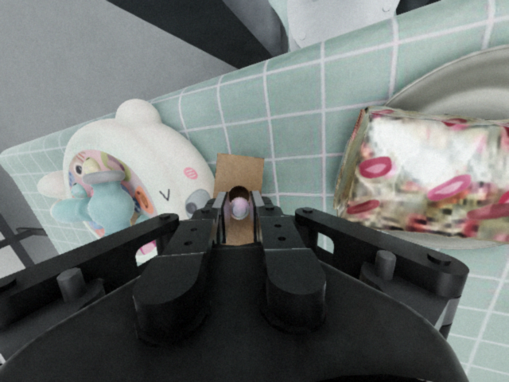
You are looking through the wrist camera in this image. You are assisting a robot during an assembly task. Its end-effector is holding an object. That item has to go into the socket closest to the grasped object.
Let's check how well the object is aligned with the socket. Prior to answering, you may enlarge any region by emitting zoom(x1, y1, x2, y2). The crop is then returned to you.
zoom(190, 170, 290, 270)
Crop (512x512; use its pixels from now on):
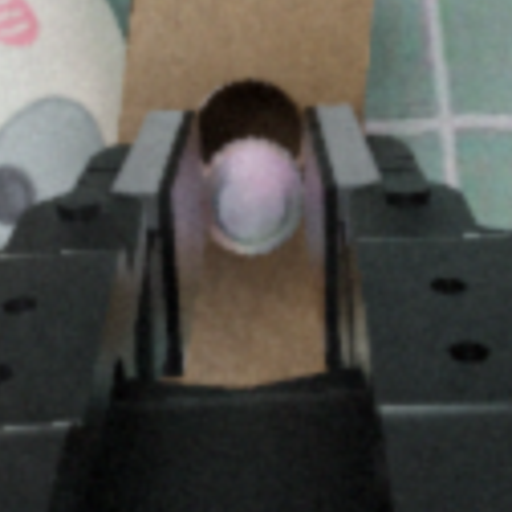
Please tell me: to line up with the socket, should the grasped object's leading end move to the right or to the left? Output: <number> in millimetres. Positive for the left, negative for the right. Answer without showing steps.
0.5
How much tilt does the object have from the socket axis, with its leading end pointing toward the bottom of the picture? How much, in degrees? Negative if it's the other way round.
0.6
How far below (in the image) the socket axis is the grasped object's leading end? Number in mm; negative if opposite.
7.8
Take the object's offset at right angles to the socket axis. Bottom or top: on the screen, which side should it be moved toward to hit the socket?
top
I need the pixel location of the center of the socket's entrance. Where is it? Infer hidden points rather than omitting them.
x=249, y=138
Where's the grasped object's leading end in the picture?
x=252, y=188
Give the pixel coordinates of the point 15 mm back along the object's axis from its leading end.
x=252, y=198
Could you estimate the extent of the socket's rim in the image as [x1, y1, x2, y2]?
[189, 78, 308, 198]
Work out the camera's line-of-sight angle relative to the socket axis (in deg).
3.3
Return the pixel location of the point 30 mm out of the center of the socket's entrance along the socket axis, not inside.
x=250, y=152
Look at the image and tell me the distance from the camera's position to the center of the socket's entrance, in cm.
15.3 cm
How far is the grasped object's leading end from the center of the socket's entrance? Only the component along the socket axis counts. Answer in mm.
Can't tell exactly from nearly end-on: probably 0 to 11 mm. A look from the side would settle it.
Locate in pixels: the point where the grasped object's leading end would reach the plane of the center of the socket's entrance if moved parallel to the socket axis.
x=252, y=188
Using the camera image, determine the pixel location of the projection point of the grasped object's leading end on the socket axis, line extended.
x=249, y=138
